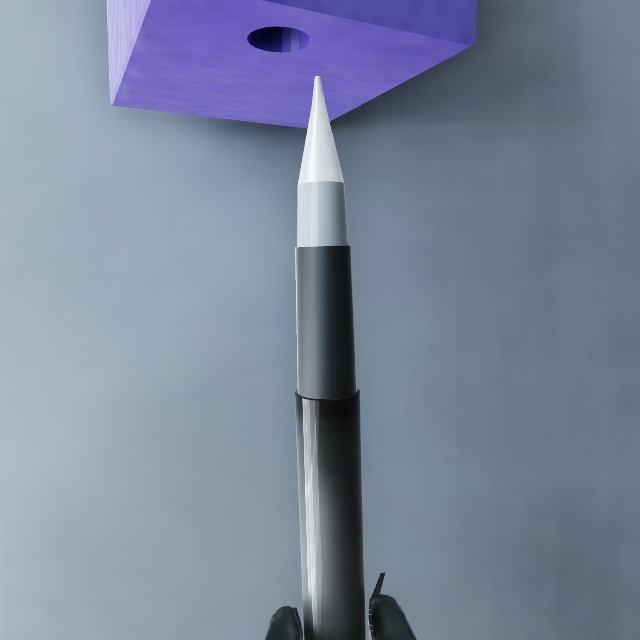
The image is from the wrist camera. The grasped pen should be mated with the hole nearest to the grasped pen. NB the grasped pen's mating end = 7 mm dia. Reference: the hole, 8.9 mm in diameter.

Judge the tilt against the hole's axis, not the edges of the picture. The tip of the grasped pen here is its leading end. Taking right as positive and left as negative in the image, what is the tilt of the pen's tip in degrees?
-1.7°
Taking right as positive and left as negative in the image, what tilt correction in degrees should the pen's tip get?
1.7°
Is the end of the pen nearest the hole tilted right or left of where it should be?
left
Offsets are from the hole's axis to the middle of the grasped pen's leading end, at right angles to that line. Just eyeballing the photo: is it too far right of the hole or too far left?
It's too far right.
